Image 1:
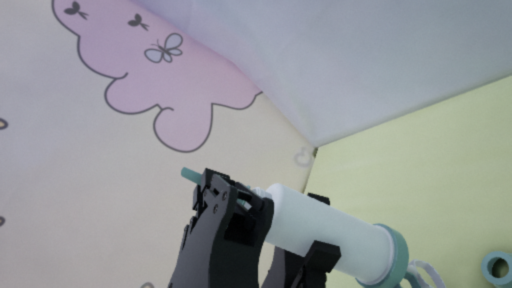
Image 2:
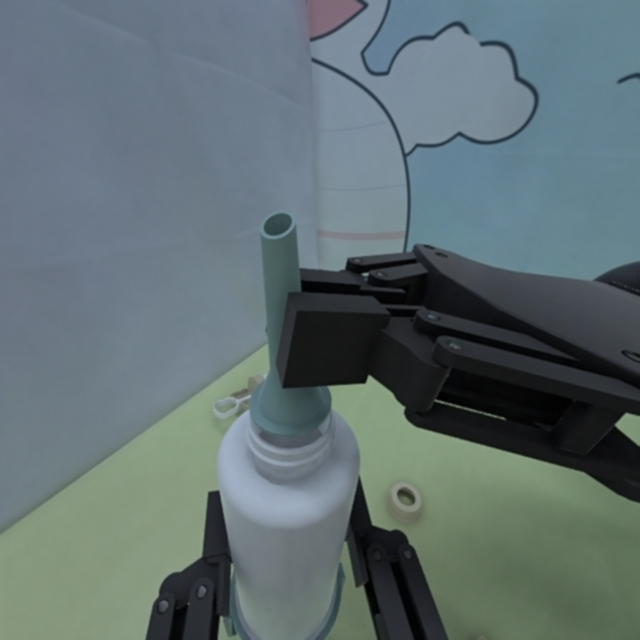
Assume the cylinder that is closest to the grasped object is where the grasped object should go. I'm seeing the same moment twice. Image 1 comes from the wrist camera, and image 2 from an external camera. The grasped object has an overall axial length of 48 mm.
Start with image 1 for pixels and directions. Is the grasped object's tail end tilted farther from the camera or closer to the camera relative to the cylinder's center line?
farther
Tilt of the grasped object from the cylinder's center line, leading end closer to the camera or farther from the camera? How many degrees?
closer, 3°
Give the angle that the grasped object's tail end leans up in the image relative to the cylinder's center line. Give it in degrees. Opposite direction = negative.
1
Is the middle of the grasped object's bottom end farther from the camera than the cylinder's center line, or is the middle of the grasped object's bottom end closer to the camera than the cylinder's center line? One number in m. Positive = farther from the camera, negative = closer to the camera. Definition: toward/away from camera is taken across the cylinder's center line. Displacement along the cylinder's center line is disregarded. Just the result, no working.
0.0001
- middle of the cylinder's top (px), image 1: [249, 202]
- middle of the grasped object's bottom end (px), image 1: [243, 199]
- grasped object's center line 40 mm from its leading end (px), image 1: [192, 175]
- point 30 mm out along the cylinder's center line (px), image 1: [211, 185]
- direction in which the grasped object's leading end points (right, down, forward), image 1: [0.89, 0.44, 0.15]
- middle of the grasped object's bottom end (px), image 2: [291, 402]
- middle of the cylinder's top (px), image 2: [291, 414]
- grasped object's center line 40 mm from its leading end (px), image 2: [280, 258]
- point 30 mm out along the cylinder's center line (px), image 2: [292, 319]
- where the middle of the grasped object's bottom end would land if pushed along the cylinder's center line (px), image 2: [290, 414]
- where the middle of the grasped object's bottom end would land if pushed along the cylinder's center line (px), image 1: [249, 202]
